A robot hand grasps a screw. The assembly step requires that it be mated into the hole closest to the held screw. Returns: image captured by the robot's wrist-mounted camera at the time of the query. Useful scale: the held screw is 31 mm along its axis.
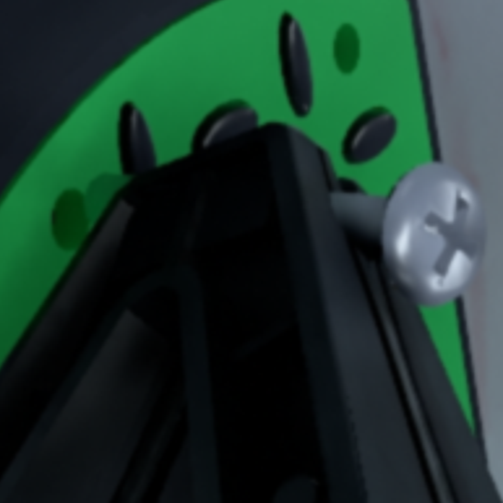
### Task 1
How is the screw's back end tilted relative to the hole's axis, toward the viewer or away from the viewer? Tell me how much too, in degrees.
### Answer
toward, 15°
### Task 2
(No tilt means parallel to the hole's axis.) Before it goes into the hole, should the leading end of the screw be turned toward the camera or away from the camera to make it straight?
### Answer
toward
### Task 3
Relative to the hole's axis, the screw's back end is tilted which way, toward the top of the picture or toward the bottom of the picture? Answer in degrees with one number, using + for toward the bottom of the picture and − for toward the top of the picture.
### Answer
1
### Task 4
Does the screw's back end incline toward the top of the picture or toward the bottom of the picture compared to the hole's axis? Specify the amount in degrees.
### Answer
down, 1°
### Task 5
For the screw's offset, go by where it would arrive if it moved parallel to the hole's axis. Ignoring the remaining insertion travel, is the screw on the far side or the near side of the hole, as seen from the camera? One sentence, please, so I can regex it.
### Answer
It is on the near side.
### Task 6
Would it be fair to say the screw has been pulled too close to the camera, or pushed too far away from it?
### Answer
pulled
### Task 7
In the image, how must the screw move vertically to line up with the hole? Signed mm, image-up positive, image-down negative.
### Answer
-1.5 mm
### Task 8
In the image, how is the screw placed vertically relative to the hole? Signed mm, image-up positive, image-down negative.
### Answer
+1.5 mm
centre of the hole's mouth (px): (70, 220)
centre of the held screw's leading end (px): (106, 201)
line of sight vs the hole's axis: 52°
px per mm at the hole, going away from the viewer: 9.0
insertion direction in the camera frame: [-0.78, 0.02, 0.62]
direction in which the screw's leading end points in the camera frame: [-0.60, 0.04, 0.80]
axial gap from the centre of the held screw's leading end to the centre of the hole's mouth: 3.6 mm
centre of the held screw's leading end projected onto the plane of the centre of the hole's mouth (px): (64, 198)
